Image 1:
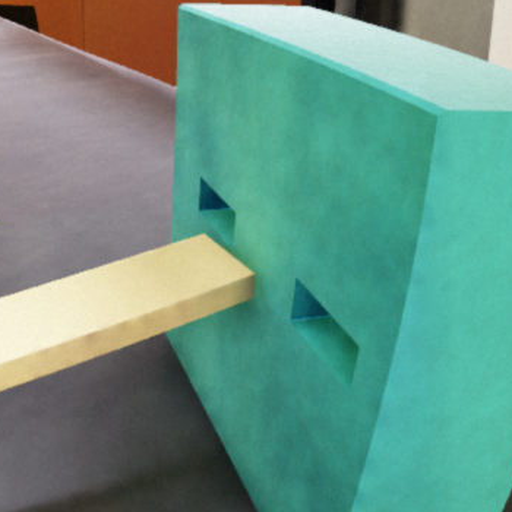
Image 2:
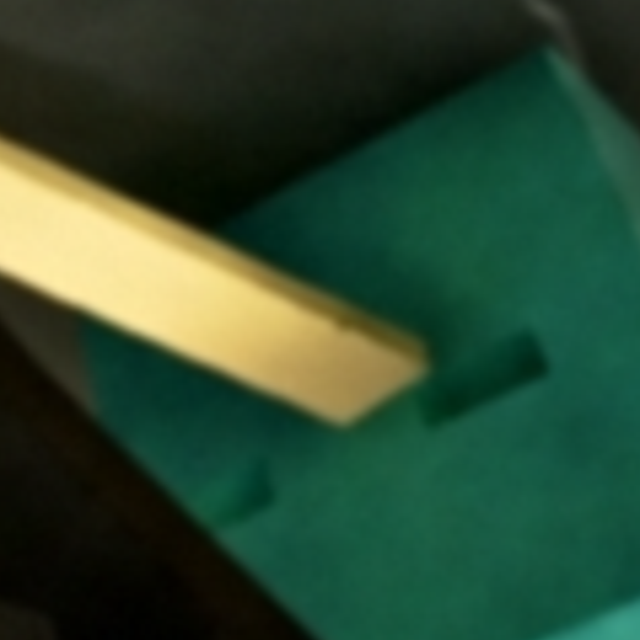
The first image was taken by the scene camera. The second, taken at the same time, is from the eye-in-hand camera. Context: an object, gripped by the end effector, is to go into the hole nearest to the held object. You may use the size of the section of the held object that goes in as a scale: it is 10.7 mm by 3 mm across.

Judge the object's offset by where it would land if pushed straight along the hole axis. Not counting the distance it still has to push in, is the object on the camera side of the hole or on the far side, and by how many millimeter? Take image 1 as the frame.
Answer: On the camera side, 6 mm.

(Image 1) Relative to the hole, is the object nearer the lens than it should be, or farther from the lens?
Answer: Nearer

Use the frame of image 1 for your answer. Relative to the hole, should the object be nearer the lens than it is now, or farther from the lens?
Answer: Farther

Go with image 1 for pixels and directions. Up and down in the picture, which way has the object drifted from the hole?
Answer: Down

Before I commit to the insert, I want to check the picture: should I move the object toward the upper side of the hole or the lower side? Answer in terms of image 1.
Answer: Move it toward the upper side in the picture.

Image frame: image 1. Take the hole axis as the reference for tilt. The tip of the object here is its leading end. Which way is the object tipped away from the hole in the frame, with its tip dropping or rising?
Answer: rising

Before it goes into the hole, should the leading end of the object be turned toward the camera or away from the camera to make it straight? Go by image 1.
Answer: toward

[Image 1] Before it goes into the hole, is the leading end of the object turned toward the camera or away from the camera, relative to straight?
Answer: away

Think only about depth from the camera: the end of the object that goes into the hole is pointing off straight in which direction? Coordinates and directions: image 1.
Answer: Away from the camera
